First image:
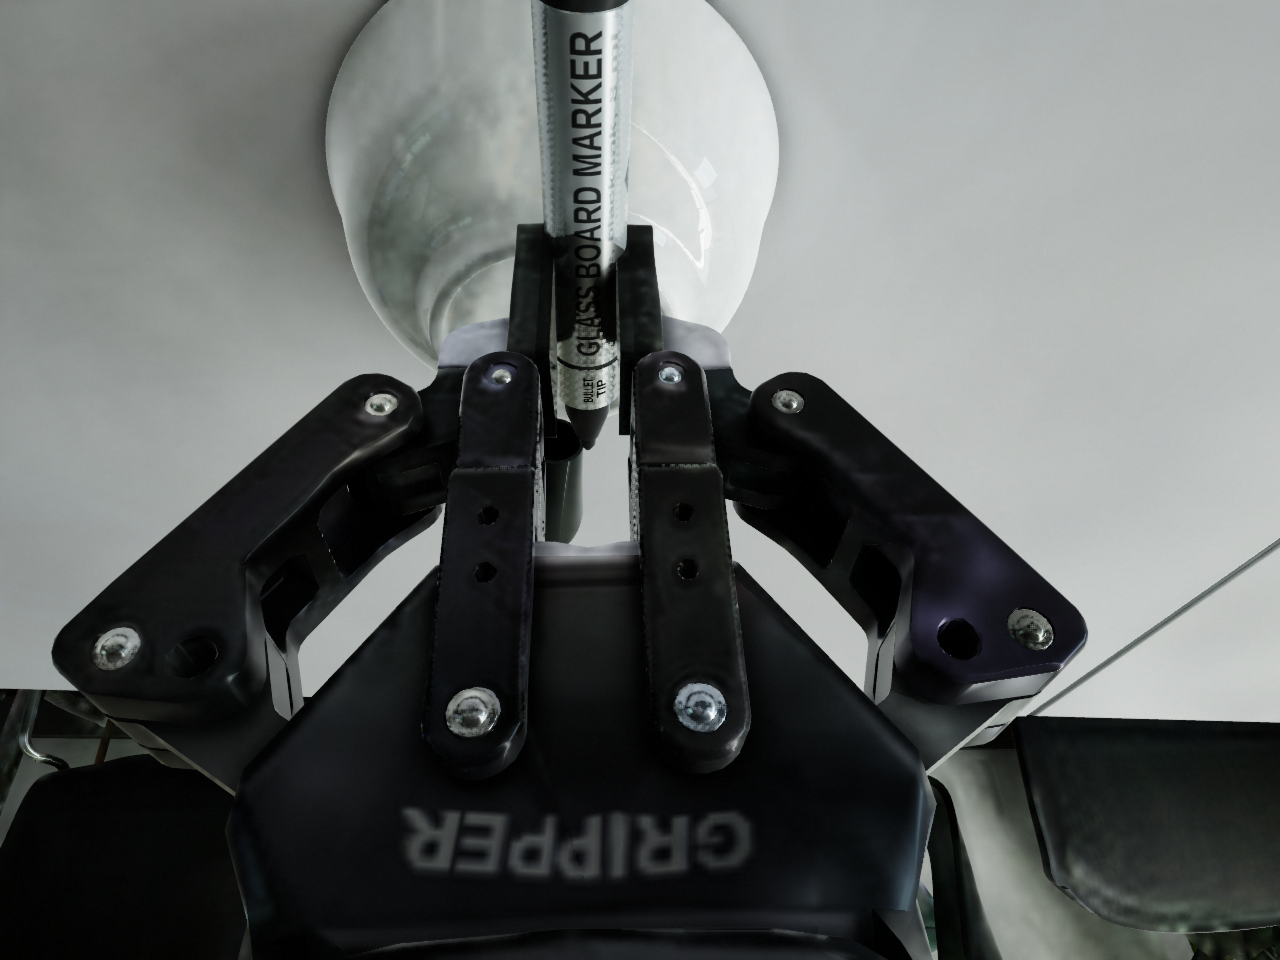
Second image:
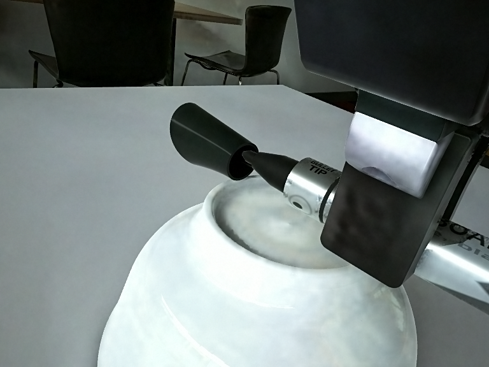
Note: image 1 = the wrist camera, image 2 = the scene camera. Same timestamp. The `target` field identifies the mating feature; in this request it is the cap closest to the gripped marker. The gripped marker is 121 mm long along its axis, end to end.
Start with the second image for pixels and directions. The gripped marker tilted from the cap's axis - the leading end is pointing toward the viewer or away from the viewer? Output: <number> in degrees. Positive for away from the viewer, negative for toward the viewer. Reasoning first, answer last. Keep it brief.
If it were straight, the gripped marker would be seen about 49° from end-on
It's seen about 53° from end-on
Its tail end leans 53 - 49 = 4° away from the viewer, so its leading end points toward the viewer
Answer: -4

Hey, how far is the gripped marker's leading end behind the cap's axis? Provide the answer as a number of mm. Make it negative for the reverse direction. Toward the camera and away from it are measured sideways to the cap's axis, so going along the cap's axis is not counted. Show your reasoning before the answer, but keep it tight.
The second image: leading end at (242, 153), cap at (243, 162)
The first image: leading end at (587, 448), cap at (554, 440)
Let g be the gap along the axis, d the offset away from the second image's camera, and s the offset downward in the second image
s ≈ -2.5 mm
In the second image it looks -1.8 mm out along the axis: 0.76 g + 0.65 d + 0.01 s = -1.8
In the first image it looks 8.5 mm across the axis (right is positive): -0.88 d + 0.47 s = 8.5
Solving: g = 7.1 mm, d = -11.0 mm
Answer: -11.0

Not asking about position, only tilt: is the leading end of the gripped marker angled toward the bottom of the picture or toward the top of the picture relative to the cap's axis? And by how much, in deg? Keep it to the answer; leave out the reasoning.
5° down

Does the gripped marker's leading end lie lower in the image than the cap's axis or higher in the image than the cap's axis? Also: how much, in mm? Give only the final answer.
2.5 mm higher
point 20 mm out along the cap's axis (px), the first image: (559, 386)
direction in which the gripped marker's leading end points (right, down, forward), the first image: [-0.04, 0.58, 0.81]
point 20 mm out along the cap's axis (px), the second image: (281, 186)
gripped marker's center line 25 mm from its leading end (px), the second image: (303, 183)
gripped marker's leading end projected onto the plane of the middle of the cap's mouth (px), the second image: (229, 144)
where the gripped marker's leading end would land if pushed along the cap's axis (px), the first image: (585, 466)

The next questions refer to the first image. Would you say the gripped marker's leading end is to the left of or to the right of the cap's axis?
right
